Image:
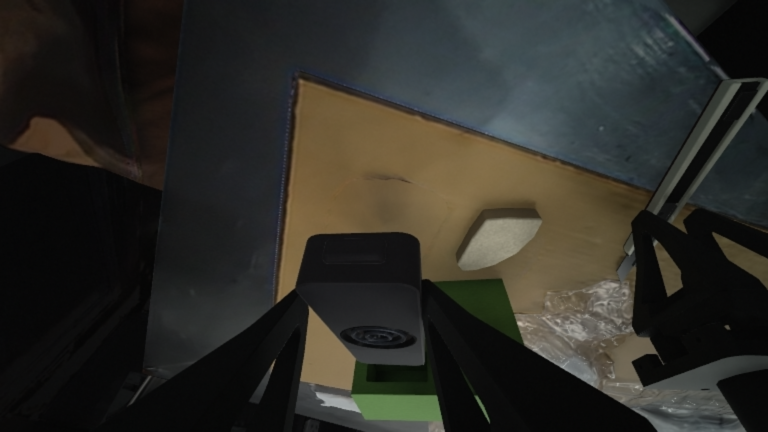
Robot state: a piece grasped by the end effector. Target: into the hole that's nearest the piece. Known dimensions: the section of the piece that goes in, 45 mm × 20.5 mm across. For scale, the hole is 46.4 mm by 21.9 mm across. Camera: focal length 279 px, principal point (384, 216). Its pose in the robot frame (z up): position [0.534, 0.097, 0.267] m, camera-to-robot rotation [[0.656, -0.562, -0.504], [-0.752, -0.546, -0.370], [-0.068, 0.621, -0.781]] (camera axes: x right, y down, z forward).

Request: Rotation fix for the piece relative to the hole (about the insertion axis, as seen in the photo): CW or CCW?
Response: CCW
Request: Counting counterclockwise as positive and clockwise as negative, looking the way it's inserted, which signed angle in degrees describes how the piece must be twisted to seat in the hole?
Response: 2°
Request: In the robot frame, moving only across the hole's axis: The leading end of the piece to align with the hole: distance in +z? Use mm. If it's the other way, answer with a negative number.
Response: -1.5
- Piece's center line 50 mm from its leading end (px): (382, 327)
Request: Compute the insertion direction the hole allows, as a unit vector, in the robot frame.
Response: [-0.64, -0.77, 0.00]
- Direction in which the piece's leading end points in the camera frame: [0.13, 0.61, 0.78]
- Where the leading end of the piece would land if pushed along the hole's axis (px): (397, 368)
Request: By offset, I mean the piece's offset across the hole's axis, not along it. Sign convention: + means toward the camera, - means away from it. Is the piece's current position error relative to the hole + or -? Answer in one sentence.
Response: The error is +.
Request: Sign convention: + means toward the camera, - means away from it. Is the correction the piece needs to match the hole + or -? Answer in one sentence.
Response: The correction is -.
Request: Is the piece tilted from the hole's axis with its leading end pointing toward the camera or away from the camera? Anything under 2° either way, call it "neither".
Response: Away
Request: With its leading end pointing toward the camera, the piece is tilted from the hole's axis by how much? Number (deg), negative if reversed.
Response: -14
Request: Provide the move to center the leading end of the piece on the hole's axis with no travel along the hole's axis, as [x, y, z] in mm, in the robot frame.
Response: [-0.6, 0.5, -1.5]
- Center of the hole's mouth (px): (396, 366)
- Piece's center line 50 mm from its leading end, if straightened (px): (380, 307)
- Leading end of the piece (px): (392, 349)
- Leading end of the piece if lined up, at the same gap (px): (391, 346)
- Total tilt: 14°
